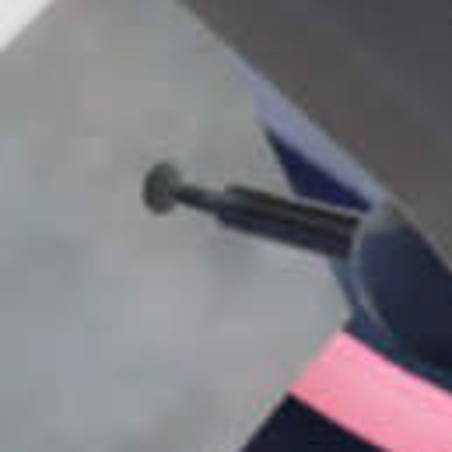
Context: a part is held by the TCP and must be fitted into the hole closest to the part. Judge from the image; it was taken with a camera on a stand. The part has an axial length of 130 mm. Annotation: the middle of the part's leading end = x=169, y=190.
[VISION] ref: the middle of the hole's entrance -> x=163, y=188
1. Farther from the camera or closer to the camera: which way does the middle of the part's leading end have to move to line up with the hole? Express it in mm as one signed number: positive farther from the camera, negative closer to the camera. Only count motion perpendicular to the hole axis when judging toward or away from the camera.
0.0
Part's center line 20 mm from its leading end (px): x=303, y=225
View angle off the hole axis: 42.7°
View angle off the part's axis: 44.1°
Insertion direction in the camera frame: [-0.65, -0.28, 0.71]
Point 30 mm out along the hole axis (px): x=371, y=240
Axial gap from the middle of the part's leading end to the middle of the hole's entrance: 1.1 mm
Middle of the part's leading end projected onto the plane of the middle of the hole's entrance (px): x=163, y=189
